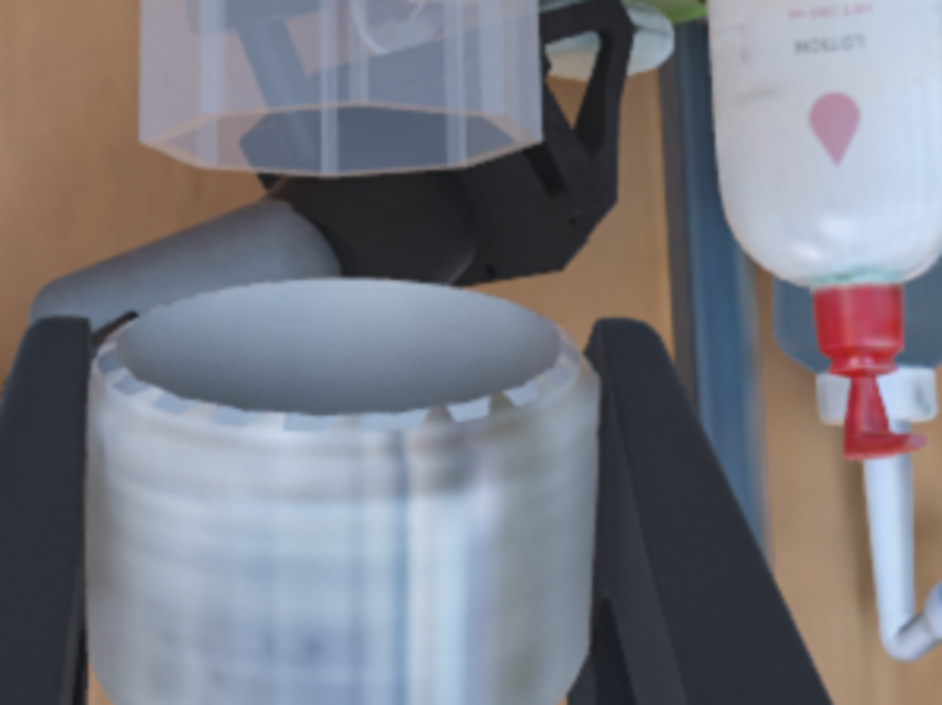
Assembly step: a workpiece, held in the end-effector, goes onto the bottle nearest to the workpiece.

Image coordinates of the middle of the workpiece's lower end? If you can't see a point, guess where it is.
x=340, y=340
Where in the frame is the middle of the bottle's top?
x=343, y=141
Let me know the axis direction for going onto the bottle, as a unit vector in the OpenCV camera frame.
[-0.03, -0.97, 0.24]
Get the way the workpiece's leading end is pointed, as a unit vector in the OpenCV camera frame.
[0.01, -0.99, -0.17]
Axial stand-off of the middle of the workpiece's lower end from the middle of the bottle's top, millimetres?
13 mm
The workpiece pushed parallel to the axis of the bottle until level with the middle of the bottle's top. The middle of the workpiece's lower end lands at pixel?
x=337, y=122
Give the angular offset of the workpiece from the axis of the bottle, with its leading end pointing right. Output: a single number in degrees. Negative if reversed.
0.7
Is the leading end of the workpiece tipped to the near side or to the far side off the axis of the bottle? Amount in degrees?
23.7° to the near side
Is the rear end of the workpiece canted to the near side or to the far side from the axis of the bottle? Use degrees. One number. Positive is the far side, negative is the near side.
23.7
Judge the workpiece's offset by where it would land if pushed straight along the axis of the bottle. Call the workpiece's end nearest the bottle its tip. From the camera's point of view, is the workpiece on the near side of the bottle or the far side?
The near side.
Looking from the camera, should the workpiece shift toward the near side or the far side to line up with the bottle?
Far side
